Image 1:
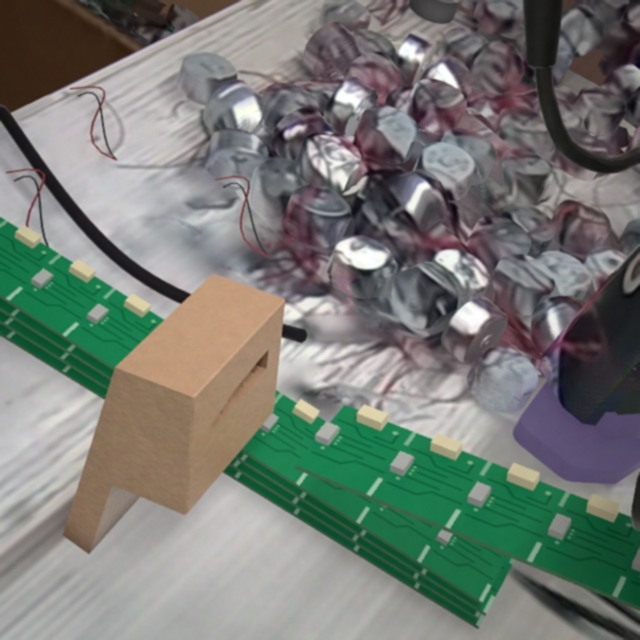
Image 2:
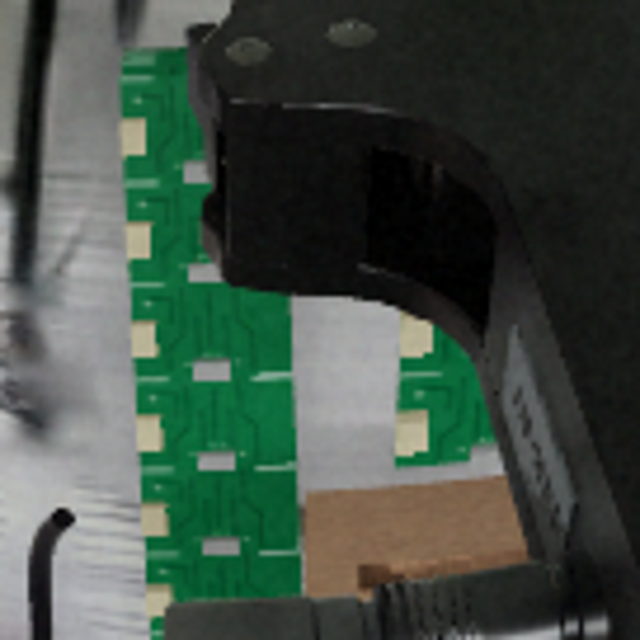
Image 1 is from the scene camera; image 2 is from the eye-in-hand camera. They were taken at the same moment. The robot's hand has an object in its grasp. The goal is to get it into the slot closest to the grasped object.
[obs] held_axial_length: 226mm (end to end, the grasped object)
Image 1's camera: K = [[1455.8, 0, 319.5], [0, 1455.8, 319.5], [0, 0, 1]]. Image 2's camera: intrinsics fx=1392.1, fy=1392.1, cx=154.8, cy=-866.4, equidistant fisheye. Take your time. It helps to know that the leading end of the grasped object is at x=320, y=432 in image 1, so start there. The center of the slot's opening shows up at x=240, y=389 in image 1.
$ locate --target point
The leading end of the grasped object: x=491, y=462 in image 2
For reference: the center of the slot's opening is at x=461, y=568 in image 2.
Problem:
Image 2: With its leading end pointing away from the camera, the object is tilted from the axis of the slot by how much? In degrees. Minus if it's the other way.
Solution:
0
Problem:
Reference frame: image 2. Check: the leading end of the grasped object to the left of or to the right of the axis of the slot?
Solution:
Right
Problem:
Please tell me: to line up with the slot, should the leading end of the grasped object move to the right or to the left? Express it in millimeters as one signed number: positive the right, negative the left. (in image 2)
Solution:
-4
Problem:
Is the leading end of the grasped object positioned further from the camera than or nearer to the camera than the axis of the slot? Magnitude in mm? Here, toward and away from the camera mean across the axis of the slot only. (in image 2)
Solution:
Further, 1 mm
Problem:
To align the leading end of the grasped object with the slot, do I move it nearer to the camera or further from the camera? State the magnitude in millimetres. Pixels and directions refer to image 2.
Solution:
Nearer, 1 mm
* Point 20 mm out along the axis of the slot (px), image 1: x=303, y=413
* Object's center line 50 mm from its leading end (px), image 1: x=488, y=499
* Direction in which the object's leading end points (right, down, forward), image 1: [-0.89, -0.32, 0.33]
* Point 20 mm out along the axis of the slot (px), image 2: x=465, y=495
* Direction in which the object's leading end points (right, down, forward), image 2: [0.03, 0.98, -0.20]
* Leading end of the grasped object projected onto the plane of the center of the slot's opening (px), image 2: x=485, y=563
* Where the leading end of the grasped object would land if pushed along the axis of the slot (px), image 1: x=233, y=399
